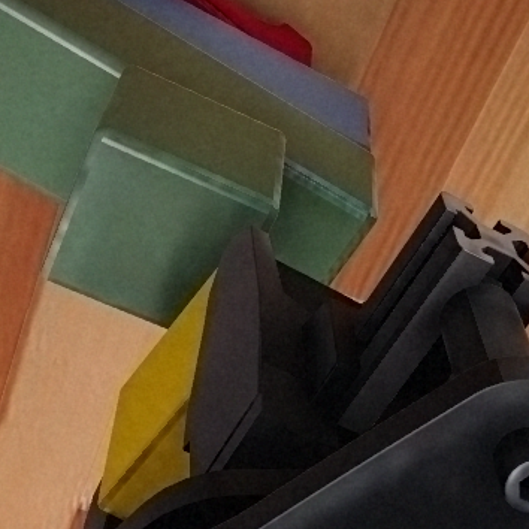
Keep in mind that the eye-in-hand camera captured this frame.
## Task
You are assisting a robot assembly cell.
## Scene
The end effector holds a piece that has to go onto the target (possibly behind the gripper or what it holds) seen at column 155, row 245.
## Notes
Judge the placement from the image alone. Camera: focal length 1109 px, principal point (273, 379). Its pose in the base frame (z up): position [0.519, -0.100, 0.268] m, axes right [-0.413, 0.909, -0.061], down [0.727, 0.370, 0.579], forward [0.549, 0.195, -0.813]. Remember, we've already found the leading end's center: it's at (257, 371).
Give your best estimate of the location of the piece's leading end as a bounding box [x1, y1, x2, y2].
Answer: [116, 244, 401, 481]
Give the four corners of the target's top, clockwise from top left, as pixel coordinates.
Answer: (93, 126), (282, 209), (209, 351), (35, 280)
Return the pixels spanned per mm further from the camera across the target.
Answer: 5.7
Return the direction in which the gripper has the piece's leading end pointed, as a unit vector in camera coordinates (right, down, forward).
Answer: [0.00, -0.57, 0.82]
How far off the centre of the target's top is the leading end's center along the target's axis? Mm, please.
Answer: 18.7 mm
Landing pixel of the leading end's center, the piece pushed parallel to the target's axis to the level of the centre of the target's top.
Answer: (265, 303)
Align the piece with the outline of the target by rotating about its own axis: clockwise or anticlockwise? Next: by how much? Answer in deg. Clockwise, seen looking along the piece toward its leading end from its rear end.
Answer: Anticlockwise, 12°
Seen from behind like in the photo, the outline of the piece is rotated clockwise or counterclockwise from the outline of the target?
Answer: clockwise
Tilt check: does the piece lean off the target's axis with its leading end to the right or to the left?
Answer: Left
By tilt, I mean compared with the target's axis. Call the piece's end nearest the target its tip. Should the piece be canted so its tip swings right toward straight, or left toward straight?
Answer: Right
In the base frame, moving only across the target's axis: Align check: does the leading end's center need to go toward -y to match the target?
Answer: Yes
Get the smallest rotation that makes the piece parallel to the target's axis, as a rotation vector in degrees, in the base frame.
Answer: [3, 2, 0]
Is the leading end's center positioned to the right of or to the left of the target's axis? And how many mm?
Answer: Right, 18.7 mm
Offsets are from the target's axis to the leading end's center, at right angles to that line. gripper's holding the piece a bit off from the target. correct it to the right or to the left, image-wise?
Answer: to the left
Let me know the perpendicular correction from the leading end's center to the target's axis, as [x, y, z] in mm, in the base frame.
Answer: [-1.9, -19.5, 0.0]
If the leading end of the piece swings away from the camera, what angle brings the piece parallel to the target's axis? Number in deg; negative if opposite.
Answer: -1
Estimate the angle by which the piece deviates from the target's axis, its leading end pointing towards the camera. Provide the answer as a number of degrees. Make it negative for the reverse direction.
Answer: -1
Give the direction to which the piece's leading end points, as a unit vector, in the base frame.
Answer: [0.03, -0.05, -1.00]
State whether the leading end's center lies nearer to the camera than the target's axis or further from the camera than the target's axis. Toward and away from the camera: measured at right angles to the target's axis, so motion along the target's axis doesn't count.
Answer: Further
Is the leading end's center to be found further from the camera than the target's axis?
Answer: Yes
